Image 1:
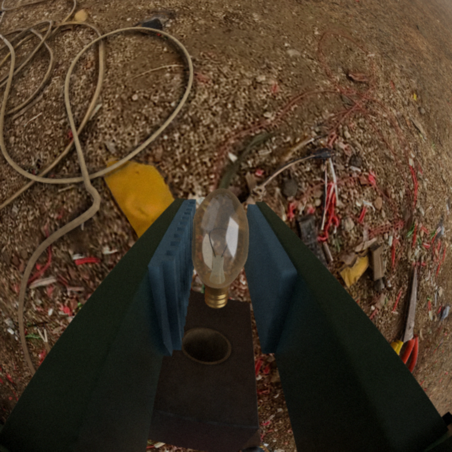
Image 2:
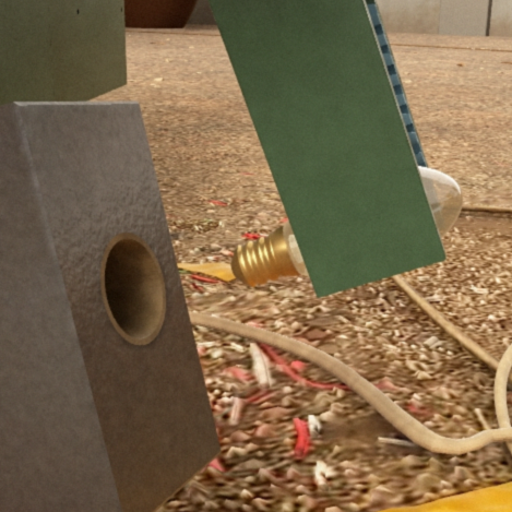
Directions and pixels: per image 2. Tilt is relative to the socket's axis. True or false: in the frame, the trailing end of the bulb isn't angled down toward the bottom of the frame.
True
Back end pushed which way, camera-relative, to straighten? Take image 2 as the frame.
Toward the camera.
